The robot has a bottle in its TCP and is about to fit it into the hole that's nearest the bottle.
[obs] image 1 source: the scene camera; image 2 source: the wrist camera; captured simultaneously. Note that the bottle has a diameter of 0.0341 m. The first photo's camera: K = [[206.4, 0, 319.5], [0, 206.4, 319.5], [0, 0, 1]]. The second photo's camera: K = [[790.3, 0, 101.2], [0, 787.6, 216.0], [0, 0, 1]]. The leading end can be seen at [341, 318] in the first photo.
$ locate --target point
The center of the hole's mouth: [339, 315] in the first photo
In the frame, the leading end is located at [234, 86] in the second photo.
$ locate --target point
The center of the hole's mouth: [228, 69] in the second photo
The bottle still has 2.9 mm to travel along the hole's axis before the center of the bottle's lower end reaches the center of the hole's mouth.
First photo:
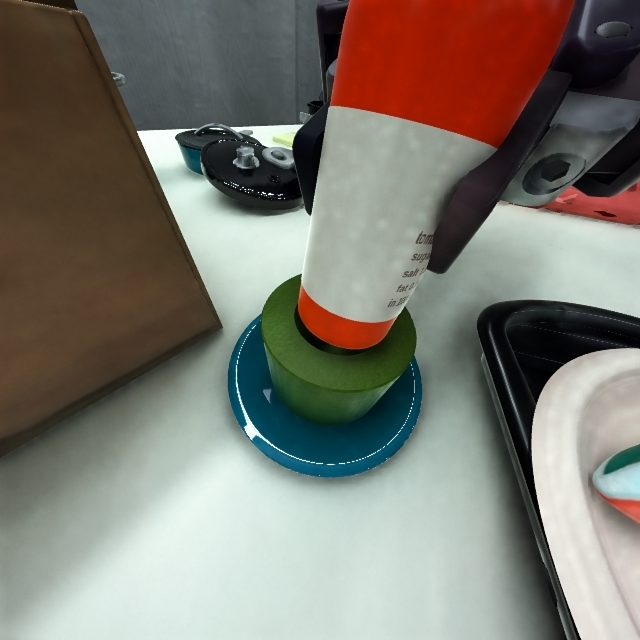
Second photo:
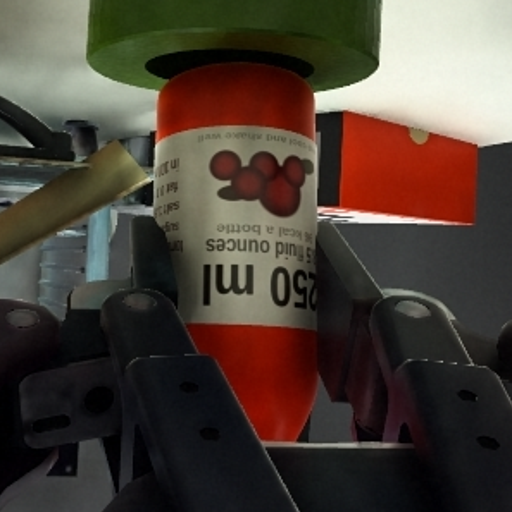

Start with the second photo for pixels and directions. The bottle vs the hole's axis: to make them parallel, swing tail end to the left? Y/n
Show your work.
Leading end at [234, 86]
50 mm back along its center line: [232, 315]
If it were straight, that would be at [223, 315]
The difference has a component of 9.5 px to the right
At about 4.81 px/mm, that's 9.5 / 4.81 = 2.0 mm
Its tail end leans asin(2.0 / 50) = 2° that way, so its leading end points to the left
Answer: yes
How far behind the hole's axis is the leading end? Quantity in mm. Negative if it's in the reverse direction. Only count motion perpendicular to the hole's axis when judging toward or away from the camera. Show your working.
The second photo: leading end at [234, 86], hole at [228, 69]
The first photo: leading end at [341, 318], hole at [339, 315]
Let g be the gap along the axis, d the offset away from the second photo's camera, and s the offset to the right in the second photo
s ≈ 1.6 mm
In the second photo it looks 3.6 mm out along the axis: 0.97 g + 0.22 d = 3.6
In the first photo it looks -0.8 mm out along the axis: 0.67 g - 0.72 d - 0.16 s = -0.8
Solving: g = 2.9 mm, d = 3.5 mm
Answer: 3.5
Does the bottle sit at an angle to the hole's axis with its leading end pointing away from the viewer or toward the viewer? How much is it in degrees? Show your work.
If it were straight, the bottle would be seen about 78° from end-on
It's seen about 69° from end-on
Its tail end leans 78 - 69 = 9° toward the viewer, so its leading end points away from the viewer
Answer: away, 9°
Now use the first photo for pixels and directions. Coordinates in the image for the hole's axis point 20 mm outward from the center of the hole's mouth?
[349, 275]
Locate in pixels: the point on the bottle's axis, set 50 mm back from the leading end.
[403, 148]
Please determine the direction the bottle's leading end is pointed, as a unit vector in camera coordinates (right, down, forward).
[-0.20, 0.72, 0.66]
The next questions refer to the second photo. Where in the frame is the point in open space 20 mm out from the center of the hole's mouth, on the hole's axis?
[223, 162]
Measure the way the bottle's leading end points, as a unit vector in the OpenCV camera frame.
[0.04, -0.98, 0.20]
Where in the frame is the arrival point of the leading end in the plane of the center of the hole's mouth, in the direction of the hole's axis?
[235, 73]
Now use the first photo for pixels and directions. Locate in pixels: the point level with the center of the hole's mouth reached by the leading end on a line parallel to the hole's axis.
[340, 323]
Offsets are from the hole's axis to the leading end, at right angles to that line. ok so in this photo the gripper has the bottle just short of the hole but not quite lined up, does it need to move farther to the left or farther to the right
farther to the left
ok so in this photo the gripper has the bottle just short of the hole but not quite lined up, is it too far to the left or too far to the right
too far to the right
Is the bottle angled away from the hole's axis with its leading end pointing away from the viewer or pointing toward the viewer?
toward
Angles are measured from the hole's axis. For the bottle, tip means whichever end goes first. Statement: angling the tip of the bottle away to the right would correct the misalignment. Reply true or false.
true
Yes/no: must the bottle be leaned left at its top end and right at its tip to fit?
yes
